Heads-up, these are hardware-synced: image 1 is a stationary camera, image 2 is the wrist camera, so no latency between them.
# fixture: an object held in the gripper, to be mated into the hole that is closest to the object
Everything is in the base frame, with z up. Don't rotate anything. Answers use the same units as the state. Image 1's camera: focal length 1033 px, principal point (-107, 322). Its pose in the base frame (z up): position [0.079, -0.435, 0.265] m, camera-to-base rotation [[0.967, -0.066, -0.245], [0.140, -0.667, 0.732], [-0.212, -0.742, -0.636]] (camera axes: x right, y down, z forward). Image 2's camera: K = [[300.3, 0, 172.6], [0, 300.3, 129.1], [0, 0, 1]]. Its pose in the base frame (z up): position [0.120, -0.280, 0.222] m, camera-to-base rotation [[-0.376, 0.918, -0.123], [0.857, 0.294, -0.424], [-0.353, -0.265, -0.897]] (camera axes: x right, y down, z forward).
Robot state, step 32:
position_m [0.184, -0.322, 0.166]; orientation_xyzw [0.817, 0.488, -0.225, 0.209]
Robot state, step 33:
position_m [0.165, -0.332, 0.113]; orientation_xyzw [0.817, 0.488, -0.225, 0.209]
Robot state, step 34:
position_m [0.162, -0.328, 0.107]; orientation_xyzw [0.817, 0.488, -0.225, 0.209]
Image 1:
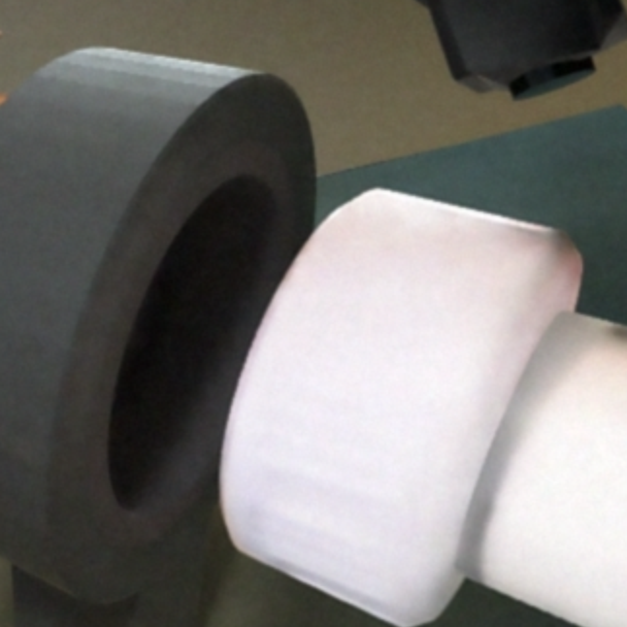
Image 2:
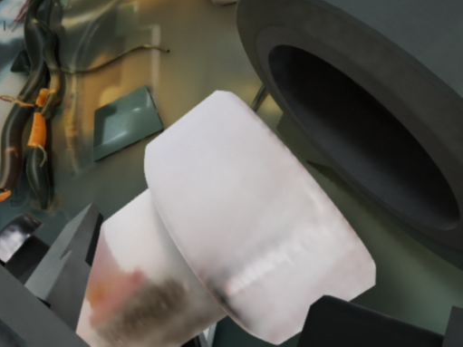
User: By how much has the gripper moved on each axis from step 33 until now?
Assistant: [-0.003, 0.004, -0.006]
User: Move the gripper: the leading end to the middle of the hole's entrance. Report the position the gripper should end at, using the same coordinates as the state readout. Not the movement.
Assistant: [0.144, -0.317, 0.104]
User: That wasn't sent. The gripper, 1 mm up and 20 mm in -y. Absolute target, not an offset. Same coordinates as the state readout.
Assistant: [0.162, -0.348, 0.108]
